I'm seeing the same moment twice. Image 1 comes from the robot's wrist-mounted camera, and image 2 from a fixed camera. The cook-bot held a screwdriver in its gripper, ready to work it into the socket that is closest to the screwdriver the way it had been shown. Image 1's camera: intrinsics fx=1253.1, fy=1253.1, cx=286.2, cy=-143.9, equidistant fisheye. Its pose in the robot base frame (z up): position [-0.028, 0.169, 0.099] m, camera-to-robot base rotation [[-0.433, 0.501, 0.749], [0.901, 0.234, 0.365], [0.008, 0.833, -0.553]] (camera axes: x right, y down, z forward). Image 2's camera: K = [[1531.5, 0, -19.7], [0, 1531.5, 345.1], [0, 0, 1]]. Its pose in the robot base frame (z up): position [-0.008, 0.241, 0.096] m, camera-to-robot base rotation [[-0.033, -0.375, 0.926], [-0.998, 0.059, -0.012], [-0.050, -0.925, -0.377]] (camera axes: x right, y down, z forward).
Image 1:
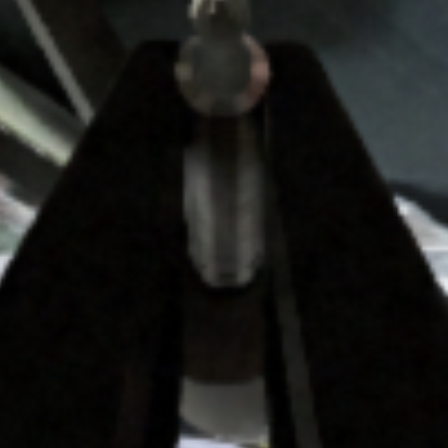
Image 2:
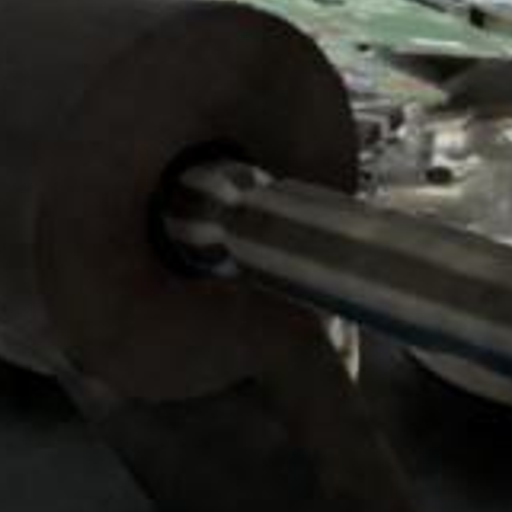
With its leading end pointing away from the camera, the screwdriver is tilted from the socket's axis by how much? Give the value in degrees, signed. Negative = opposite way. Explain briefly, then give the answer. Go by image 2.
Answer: If it were straight, the screwdriver would be seen about 40° from end-on
It's seen about 35° from end-on
Its back end leans 40 - 35 = 5° toward the camera, so its leading end points away from the camera
Answer: 5
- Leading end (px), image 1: (226, 255)
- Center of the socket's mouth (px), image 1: (221, 254)
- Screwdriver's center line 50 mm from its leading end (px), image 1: (222, 121)
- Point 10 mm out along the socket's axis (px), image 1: (213, 228)
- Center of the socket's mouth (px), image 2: (206, 210)
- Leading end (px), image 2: (202, 209)
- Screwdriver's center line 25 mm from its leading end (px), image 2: (435, 286)
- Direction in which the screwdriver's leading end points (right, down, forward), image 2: [-0.42, -0.26, 0.87]
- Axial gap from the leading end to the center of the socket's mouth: 0.4 mm
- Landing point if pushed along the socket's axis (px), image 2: (198, 208)
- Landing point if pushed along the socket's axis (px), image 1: (227, 256)
